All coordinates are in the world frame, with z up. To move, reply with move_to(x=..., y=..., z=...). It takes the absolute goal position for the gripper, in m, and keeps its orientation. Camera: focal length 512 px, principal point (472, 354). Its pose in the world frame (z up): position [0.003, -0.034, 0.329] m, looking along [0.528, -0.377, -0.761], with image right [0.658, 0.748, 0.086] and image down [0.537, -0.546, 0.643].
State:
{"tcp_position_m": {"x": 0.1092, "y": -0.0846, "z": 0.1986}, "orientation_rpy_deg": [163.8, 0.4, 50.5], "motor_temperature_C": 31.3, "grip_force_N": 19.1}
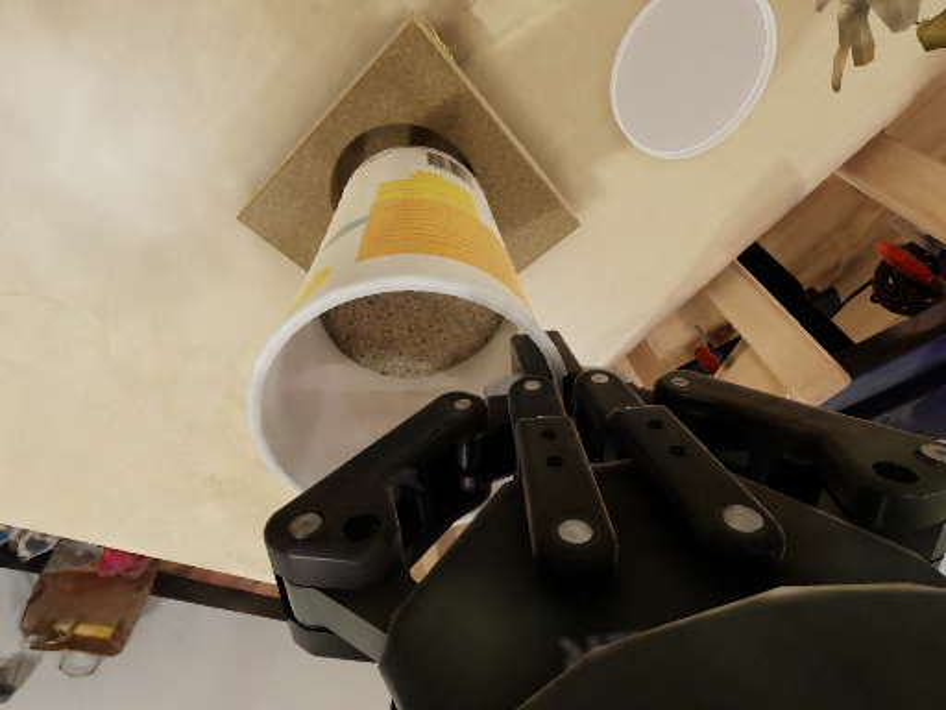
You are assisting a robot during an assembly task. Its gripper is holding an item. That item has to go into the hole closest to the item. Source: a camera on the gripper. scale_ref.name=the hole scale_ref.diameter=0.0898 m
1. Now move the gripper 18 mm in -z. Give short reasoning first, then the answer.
Now at {"x": 0.1092, "y": -0.0846, "z": 0.1986}
Move by {"x": 0.0000, "y": 0.0000, "z": -0.0180}
x: 0.1092 + 0.0000 = 0.1092
y: -0.0846 + 0.0000 = -0.0846
z: 0.1986 - 0.0180 = 0.1806
Answer: move_to(x=0.1092, y=-0.0846, z=0.1806)
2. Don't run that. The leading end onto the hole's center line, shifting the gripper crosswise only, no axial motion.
move_to(x=0.1041, y=-0.0878, z=0.1986)
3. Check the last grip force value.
19.1 N
